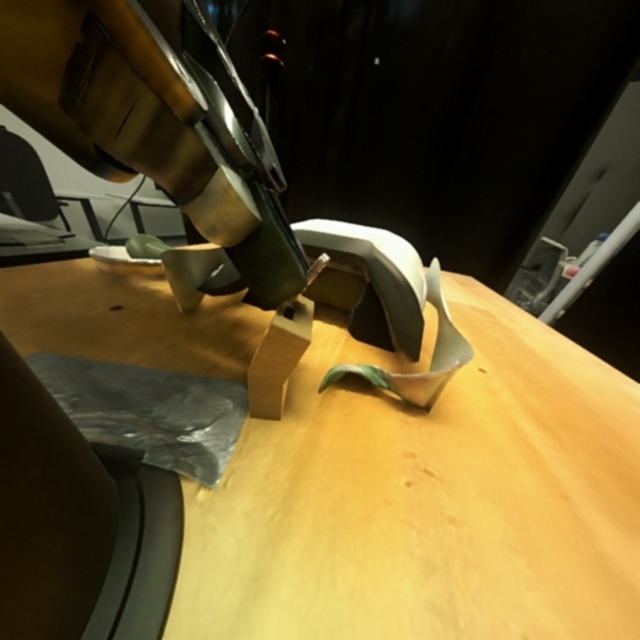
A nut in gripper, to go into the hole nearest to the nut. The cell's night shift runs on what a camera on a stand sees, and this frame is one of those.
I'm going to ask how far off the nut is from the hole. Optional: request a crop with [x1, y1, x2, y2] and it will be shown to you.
[250, 210, 390, 350]
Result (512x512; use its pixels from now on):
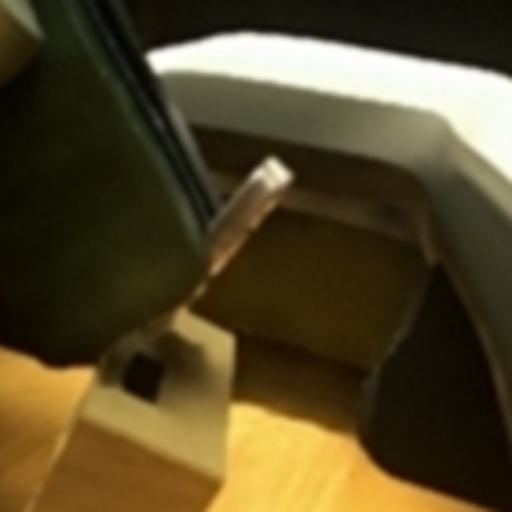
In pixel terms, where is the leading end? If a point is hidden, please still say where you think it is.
[145, 332]
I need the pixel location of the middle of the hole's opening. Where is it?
[144, 377]
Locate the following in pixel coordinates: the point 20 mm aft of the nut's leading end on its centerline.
[256, 198]
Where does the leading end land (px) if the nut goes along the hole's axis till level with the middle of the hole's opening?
[132, 356]
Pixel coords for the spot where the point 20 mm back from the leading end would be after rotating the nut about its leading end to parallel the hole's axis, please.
[228, 177]
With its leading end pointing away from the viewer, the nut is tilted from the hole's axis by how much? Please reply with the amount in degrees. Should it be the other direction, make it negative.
1
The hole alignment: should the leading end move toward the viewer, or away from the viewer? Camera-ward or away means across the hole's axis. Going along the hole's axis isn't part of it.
toward
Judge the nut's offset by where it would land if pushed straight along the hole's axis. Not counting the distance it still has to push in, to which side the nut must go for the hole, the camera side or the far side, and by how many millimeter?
To the camera side, 3.2 mm.
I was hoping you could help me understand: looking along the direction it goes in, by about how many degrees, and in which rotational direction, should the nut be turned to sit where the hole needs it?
10° counterclockwise
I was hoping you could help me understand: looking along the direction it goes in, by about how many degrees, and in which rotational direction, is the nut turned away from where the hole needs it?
10° clockwise
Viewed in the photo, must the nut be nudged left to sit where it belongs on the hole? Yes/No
No
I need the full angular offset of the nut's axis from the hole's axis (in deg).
10°
